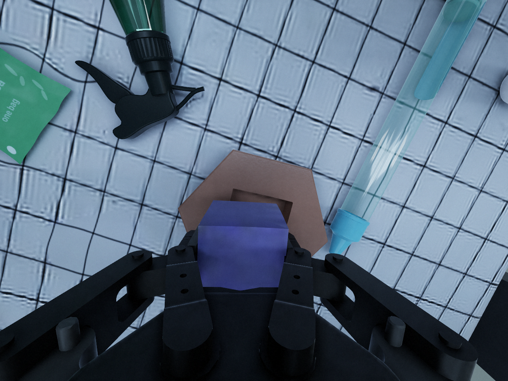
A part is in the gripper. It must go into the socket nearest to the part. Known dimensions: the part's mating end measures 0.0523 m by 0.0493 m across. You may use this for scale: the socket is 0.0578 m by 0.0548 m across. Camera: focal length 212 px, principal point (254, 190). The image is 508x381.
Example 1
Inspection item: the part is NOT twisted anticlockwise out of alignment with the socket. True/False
False
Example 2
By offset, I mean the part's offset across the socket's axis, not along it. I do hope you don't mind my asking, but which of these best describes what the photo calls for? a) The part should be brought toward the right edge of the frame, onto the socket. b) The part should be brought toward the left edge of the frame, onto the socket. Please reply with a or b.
a
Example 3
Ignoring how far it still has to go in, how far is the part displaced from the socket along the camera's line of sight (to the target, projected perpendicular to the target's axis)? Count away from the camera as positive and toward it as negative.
-3 mm
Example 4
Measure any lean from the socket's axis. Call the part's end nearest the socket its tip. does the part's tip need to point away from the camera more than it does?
yes
